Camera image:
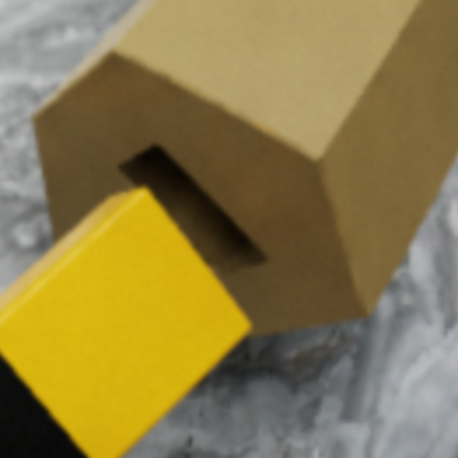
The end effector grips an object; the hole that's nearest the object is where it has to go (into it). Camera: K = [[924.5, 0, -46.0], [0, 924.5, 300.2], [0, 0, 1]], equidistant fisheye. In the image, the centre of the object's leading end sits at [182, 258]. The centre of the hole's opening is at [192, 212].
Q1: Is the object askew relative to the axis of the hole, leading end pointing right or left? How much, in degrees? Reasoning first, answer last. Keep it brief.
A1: Leading end at [182, 258]
20 mm back along its center line: [90, 345]
If it were straight, that would be at [109, 356]
The difference has a component of 21.0 px left
At about 6.76 px/mm, that's 21.0 / 6.76 = 3.1 mm
Its tail end leans asin(3.1 / 20) = 9° that way, so its leading end points right
Answer: 9° right
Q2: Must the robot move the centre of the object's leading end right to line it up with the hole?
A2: no
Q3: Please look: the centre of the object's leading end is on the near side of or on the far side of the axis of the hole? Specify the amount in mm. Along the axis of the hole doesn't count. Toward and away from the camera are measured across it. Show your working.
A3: Leading end at [182, 258], hole at [192, 212]
Gap along the axis ≈ 17.1 mm
Pushed straight in, it lands at [237, 184]
Its miss has a component of 49.7 px to the near side
Scale that way ≈ 3.06 px/mm
Offset = 49.7 / 3.06 = 16.2 mm
Answer: 16.2 mm to the near side
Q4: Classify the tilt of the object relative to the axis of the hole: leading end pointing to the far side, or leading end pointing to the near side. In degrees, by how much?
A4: 7° to the near side
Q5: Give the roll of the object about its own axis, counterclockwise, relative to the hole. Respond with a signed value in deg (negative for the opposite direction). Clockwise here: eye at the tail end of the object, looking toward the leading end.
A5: -1
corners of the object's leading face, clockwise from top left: [110, 194], [145, 183], [256, 327], [213, 325]
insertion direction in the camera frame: [0.62, -0.73, 0.29]
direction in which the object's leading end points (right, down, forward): [0.74, -0.66, 0.14]
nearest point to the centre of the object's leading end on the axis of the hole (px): [139, 281]
